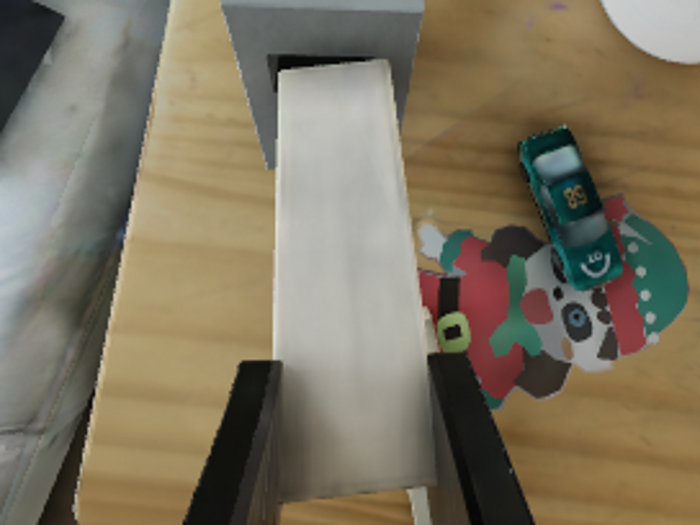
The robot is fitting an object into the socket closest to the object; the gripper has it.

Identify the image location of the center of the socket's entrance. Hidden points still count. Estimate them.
[322, 75]
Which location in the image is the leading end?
[337, 80]
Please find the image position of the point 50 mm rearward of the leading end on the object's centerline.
[350, 304]
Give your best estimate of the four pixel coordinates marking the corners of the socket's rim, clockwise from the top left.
[265, 54], [376, 57], [373, 94], [273, 92]
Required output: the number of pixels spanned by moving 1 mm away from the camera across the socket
2.4
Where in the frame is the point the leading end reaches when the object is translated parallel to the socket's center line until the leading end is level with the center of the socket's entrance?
[337, 68]
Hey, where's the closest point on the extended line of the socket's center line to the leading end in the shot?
[321, 87]
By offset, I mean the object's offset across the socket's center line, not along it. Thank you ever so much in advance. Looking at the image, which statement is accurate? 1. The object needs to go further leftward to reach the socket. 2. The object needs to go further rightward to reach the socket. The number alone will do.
1
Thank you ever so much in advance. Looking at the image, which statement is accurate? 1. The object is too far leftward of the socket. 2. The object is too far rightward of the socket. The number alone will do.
2
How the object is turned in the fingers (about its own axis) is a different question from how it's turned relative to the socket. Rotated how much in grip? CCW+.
+5°
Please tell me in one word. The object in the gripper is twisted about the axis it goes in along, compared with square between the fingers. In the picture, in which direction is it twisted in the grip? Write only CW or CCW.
CCW
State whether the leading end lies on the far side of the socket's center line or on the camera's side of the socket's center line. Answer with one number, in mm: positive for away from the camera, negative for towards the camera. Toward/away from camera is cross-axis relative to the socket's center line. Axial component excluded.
-3.1
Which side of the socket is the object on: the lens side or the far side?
the lens side
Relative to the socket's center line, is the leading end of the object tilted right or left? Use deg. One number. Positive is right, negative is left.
-5
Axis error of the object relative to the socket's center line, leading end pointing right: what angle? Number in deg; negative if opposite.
-5
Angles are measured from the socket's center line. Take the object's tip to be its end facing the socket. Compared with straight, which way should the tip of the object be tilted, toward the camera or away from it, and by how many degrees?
Away from the camera, 3°
